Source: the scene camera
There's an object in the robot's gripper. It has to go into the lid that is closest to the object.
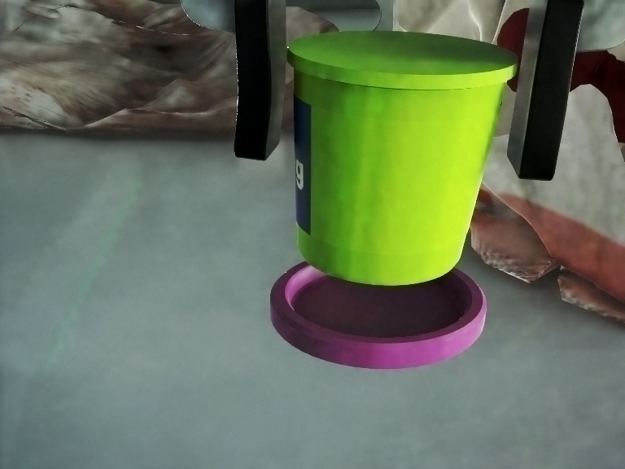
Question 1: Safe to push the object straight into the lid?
Yes. It's lined up and straight, so push it straight in.
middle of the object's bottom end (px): (378, 250)
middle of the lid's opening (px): (377, 291)
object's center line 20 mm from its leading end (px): (384, 169)
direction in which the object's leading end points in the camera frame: [-0.03, 0.91, 0.42]
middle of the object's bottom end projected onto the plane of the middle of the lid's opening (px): (376, 290)
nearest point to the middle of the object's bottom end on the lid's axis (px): (379, 251)
